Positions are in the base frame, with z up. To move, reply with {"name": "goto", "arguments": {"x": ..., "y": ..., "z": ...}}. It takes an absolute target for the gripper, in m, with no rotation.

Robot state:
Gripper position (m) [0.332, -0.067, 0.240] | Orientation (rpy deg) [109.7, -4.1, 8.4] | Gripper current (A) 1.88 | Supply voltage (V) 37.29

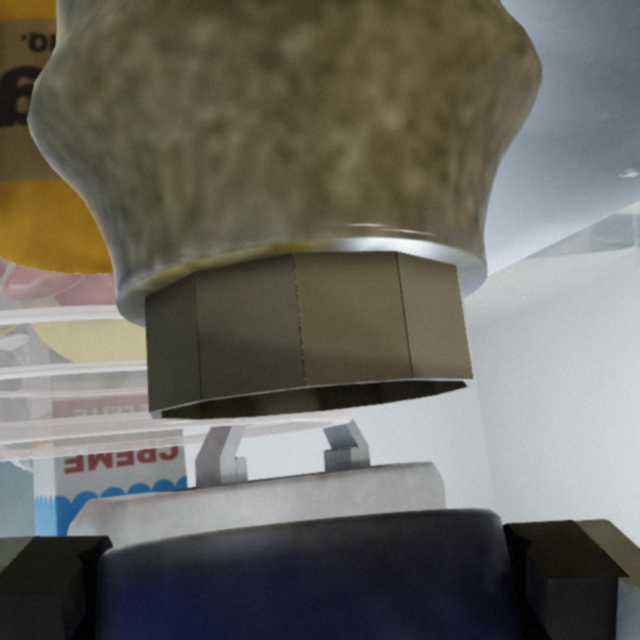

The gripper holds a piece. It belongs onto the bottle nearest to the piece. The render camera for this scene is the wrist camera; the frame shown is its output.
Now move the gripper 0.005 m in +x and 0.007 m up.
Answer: {"name": "goto", "arguments": {"x": 0.337, "y": -0.067, "z": 0.247}}
